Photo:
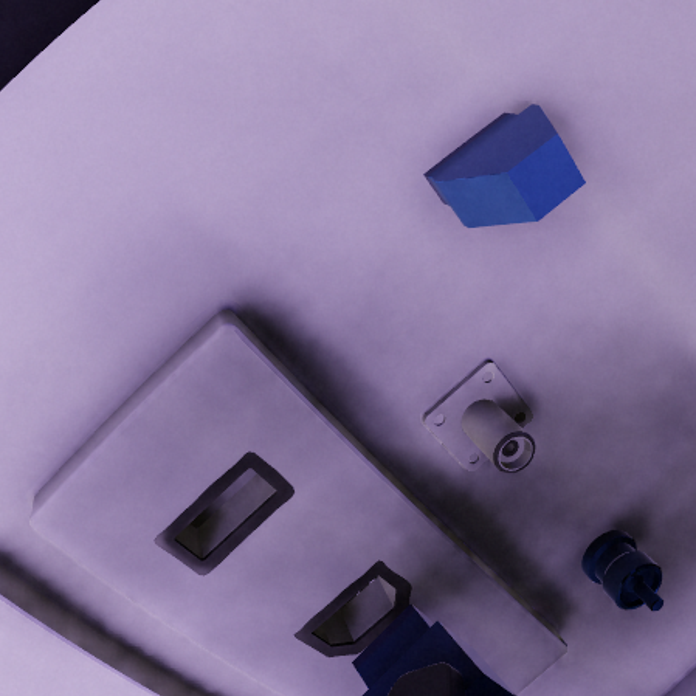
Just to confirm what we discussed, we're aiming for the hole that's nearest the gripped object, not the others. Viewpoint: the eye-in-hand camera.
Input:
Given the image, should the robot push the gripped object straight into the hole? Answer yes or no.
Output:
No. Swing the gripped object's back end 6 degrees left and 3 degrees away from the camera, pivoting on its leading end. Move the gripped object 4 mm left and 2 mm towards the camera. Then slide it straight in.
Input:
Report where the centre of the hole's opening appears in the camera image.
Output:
(360, 615)
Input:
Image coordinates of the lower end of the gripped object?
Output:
(393, 642)
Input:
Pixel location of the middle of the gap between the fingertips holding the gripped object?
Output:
(445, 687)
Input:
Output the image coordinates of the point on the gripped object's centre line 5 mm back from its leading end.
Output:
(404, 657)
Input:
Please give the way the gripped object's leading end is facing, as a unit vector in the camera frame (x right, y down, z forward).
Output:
[-0.52, -0.31, 0.80]
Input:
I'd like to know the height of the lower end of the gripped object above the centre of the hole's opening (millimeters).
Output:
8
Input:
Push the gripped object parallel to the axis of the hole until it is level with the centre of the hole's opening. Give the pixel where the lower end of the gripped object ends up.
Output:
(379, 615)
